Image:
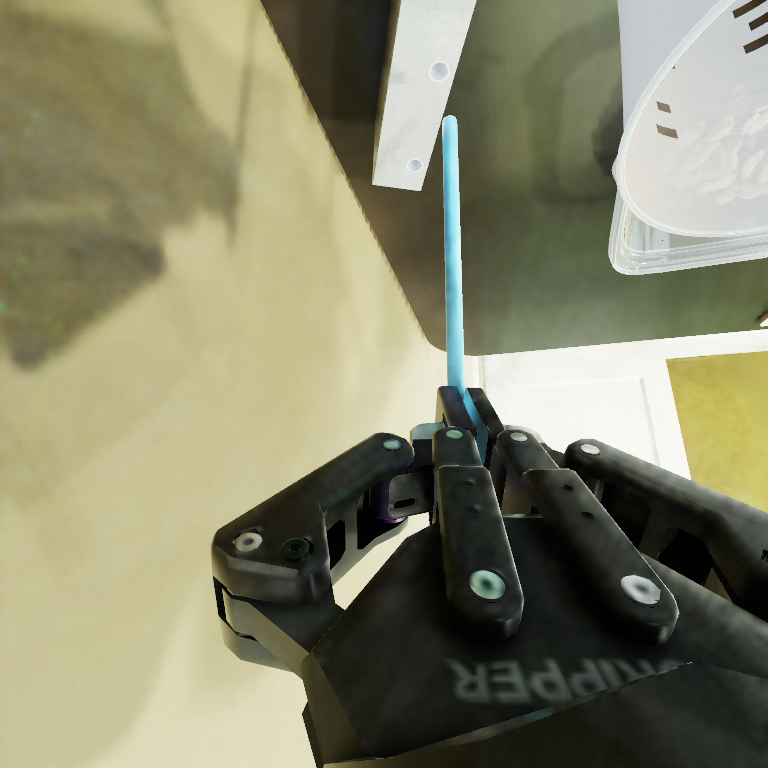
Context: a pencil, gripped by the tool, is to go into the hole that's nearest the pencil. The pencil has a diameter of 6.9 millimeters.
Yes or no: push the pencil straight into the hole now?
No. Tilt the pencil's rear end 6.1° toward the viewer, pivoting on its leading end. Move the pencil 4 mm to the left and 5 mm toward the viewer. Then push it straight in.

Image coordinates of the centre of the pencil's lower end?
[449, 120]

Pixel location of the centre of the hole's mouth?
[439, 71]

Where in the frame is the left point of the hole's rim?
[430, 72]

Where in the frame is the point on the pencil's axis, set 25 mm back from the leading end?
[450, 164]

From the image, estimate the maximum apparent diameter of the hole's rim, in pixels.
19 px

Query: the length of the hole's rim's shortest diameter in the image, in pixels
17 px

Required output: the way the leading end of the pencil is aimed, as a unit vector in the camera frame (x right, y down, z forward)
[0.02, -0.97, 0.25]

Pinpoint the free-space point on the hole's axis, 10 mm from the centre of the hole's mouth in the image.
[439, 85]

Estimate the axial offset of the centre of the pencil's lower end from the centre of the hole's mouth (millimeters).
28 mm

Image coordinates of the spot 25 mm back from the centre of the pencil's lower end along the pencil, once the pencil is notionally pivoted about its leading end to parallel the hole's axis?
[450, 160]

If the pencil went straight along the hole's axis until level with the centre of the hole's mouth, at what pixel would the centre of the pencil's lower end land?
[448, 79]
